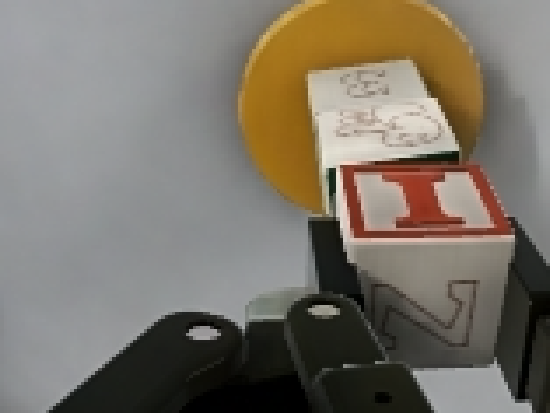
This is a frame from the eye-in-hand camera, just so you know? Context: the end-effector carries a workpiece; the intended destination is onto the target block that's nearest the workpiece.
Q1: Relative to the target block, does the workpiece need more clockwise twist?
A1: No.
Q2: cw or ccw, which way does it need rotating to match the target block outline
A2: ccw
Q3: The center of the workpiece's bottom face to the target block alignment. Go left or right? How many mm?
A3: 0.7 mm left
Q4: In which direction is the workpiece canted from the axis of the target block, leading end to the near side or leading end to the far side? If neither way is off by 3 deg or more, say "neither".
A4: neither
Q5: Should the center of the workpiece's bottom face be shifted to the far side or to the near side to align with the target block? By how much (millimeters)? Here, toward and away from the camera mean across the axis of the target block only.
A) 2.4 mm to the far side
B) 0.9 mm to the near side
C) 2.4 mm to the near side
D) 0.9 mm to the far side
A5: A
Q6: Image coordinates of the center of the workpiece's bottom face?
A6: [404, 225]
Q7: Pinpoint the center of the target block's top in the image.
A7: [398, 217]
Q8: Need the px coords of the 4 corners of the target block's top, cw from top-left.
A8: [322, 166], [461, 147], [467, 263], [338, 282]
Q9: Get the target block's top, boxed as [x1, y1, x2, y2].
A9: [322, 147, 467, 282]
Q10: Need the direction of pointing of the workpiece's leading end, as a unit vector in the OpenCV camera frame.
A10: [-0.02, -0.41, 0.91]
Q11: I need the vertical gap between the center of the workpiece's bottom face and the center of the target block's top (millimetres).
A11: 7.9
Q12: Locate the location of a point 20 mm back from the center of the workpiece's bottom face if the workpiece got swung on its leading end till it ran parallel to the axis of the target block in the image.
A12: [418, 278]
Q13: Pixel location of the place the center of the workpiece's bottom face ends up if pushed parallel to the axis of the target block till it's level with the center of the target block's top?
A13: [399, 207]
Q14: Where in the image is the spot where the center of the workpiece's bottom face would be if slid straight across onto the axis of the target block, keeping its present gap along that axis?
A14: [403, 235]
